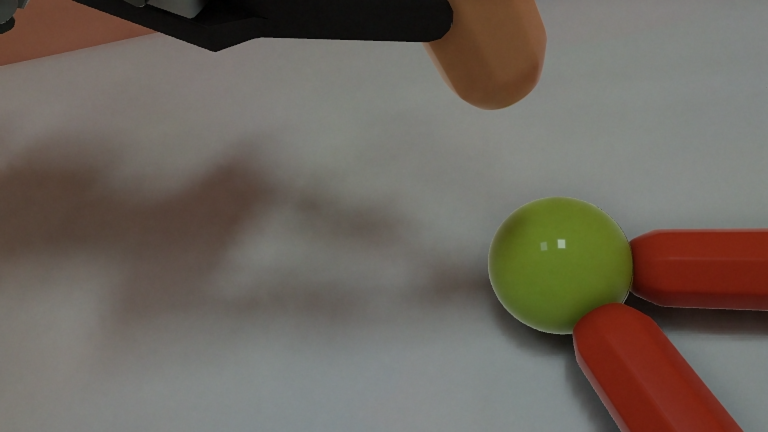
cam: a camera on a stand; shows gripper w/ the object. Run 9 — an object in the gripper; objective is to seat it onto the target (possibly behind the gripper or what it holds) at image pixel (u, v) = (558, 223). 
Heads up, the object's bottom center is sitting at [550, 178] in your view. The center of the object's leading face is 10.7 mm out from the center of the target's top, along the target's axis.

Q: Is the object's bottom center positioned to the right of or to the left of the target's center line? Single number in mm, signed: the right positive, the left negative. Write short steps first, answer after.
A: Bottom at [550, 178], target at [558, 223]
Gap along the axis ≈ 10.7 mm
Pushed straight on, it lands at [550, 209]
Its miss has a component of 7.8 px to the left
Scale that way ≈ 4.6 px/mm
Offset = 7.8 / 4.6 = 1.7 mm
So: -1.7
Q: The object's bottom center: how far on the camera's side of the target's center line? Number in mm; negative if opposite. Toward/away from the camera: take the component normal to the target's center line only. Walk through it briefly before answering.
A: Bottom at [550, 178], target at [558, 223]
Gap along the axis ≈ 10.7 mm
Pushed straight on, it lands at [550, 209]
Its miss has a component of 13.8 px further from the camera
Scale that way ≈ 3.41 px/mm
Offset = 13.8 / 3.41 = 4.0 mm
So: -4.0
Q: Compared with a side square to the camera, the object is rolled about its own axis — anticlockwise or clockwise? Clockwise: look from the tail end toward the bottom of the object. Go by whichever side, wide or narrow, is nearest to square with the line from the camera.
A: anticlockwise
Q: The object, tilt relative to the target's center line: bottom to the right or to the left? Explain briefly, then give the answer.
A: Bottom at [550, 178]
30 mm back along its center line: [499, 71]
If it were straight, that would be at [550, 59]
The difference has a component of 51.7 px to the left
At about 6.01 px/mm, that's 51.7 / 6.01 = 8.6 mm
Its tail end leans asin(8.6 / 30) = 17° that way, so its bottom points to the right
So: right
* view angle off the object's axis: 45°
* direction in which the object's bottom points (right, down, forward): [0.52, 0.59, 0.62]
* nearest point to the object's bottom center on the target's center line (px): [558, 192]
